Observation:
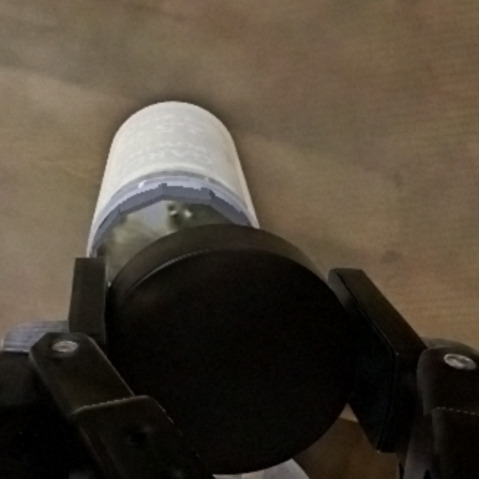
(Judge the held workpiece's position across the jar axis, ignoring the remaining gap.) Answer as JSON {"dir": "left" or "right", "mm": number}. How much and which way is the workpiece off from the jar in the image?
{"dir": "right", "mm": 7.9}
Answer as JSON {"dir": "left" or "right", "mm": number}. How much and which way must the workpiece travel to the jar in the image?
{"dir": "left", "mm": 7.9}
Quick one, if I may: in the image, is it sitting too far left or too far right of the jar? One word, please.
right
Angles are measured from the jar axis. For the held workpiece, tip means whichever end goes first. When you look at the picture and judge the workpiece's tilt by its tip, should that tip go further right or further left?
The tip should go further right.
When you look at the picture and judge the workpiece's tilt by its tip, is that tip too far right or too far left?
The tip is too far left.
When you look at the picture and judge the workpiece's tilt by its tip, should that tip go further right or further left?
The tip should go further right.
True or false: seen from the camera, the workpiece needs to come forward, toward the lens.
False
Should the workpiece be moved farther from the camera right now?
Yes
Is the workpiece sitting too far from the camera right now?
No
